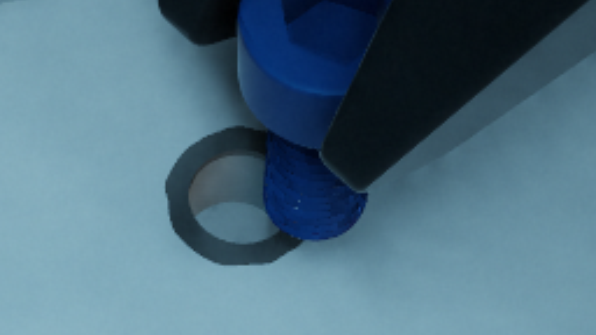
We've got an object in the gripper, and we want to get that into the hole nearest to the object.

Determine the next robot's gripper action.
Swing the object's tail end 4° right, pivoting on its bottom. Move the object 5.8 mm left and 1.2 mm farther from the camera. Then guide it straight in.
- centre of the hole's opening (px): [241, 196]
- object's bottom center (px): [314, 198]
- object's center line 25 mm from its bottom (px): [326, 39]
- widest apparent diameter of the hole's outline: 106 px
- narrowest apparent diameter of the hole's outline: 93 px
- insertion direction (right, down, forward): [0.09, 0.43, 0.90]
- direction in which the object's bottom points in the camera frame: [0.16, 0.41, 0.90]
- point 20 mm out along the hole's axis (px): [260, 73]
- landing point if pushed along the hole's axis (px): [309, 221]
